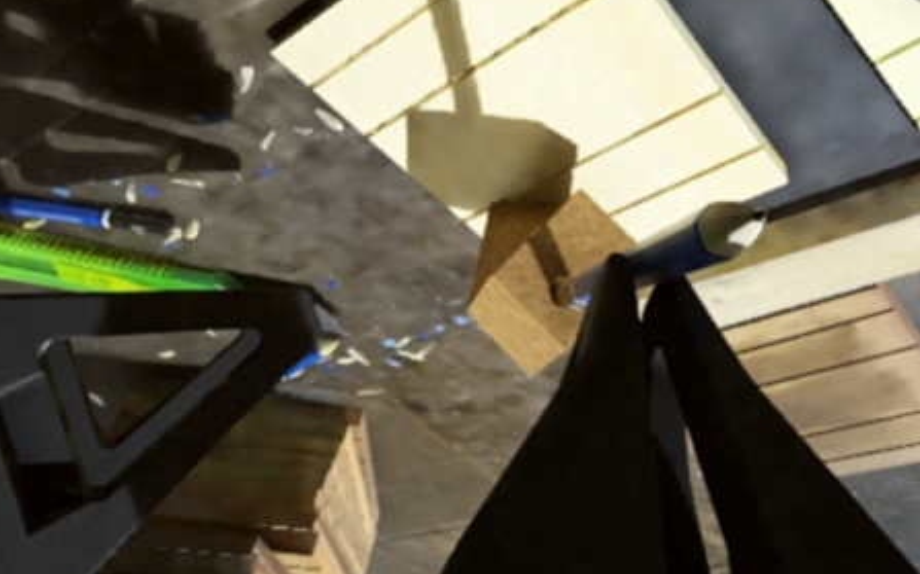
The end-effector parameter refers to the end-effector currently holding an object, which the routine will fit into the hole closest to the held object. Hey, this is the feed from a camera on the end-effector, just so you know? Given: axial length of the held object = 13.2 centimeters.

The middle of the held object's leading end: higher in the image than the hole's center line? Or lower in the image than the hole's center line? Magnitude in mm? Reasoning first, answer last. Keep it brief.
Leading end at [568, 296], hole at [563, 292]
Gap along the axis ≈ 1.0 mm
Pushed straight in, it lands at [567, 297]
Its miss has a component of 4.8 px toward the bottom of the picture
Scale that way ≈ 3.54 px/mm
Offset = 4.8 / 3.54 = 1.4 mm
Answer: lower, 1.4 mm
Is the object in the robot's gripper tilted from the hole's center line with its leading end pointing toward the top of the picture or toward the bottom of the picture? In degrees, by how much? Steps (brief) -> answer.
Leading end at [568, 296]
50 mm back along its center line: [609, 278]
If it were straight, that would be at [632, 235]
The difference has a component of 43.9 px toward the bottom of the picture
At about 4.36 px/mm, that's 43.9 / 4.36 = 10.1 mm
Its back end leans asin(10.1 / 50) = 12° that way, so its leading end points toward the top of the picture
Answer: up, 12 degrees
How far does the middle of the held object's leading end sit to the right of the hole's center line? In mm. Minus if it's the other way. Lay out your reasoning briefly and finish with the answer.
Leading end at [568, 296], hole at [563, 292]
Gap along the axis ≈ 1.0 mm
Pushed straight in, it lands at [567, 297]
Its miss has a component of 4.2 px right
Scale that way ≈ 3.44 px/mm
Offset = 4.2 / 3.44 = 1.2 mm
Answer: 1.2
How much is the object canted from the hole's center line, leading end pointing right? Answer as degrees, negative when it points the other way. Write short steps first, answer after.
Leading end at [568, 296]
50 mm back along its center line: [609, 278]
If it were straight, that would be at [632, 235]
The difference has a component of 23.0 px left
At about 4.28 px/mm, that's 23.0 / 4.28 = 5.4 mm
Its back end leans asin(5.4 / 50) = 6° that way, so its leading end points right
Answer: 6
